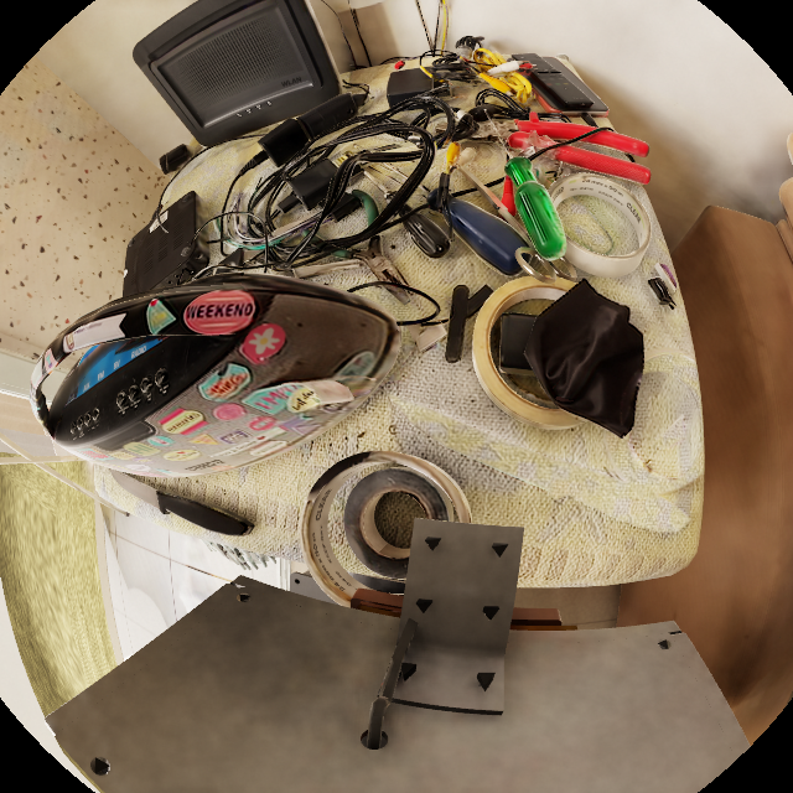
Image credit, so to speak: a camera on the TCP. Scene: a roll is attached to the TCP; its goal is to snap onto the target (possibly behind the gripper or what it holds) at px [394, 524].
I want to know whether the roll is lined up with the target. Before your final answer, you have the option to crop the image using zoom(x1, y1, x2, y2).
zoom(290, 430, 530, 670)
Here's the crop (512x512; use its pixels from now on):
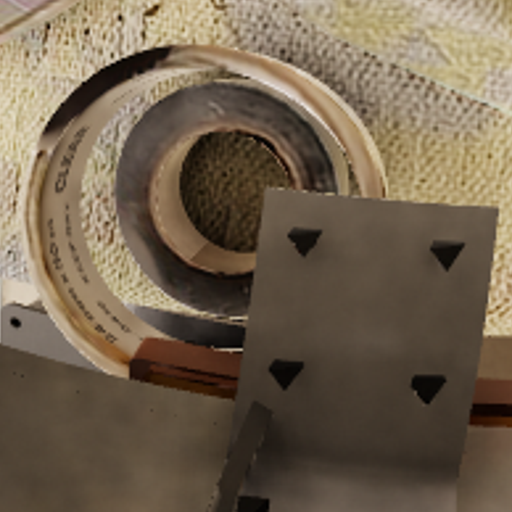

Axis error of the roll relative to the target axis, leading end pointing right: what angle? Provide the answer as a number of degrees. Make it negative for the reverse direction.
-1

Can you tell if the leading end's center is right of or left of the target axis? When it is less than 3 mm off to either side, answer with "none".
none

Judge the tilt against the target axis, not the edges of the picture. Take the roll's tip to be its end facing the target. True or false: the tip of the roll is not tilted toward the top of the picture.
True

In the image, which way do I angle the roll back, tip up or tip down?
Tip up
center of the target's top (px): [223, 202]
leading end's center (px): [218, 210]
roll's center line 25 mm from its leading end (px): [196, 223]
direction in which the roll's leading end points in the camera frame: [0.21, 0.24, 0.95]

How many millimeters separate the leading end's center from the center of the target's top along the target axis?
Hard to tell at this size: roughly 1 to 24 mm. A closer look would settle it.
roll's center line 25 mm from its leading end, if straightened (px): [194, 228]
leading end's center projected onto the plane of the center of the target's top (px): [225, 205]
